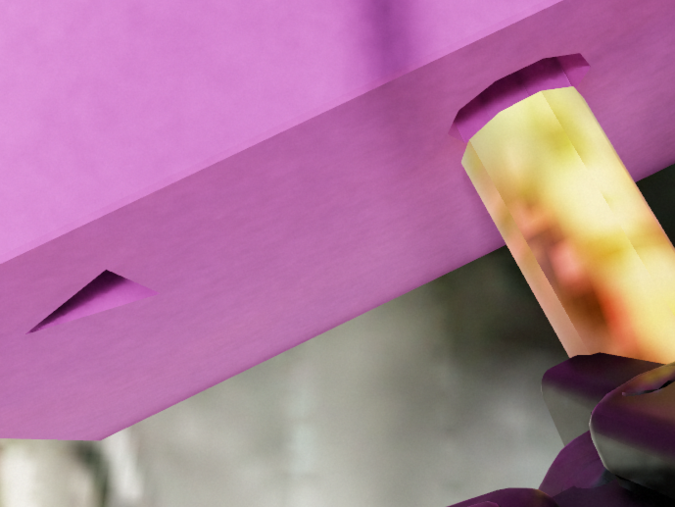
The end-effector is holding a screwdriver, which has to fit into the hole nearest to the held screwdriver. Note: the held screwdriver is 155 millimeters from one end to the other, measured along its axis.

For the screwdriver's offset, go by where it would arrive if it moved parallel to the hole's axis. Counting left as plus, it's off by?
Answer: 1.4 mm
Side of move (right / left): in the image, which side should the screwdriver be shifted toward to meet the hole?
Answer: Right
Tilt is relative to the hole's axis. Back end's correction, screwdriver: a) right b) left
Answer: b
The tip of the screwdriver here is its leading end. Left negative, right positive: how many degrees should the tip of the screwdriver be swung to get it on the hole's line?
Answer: 3°
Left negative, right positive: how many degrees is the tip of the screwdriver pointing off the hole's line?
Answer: -3°
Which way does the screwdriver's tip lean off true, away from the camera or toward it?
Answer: Away
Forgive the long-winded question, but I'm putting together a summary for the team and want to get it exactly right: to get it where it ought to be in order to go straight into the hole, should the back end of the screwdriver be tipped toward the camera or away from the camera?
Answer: Away
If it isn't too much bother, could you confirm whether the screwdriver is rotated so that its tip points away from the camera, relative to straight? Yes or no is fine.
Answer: Yes
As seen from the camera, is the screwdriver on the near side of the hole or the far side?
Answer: far
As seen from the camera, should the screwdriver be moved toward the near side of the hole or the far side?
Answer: near
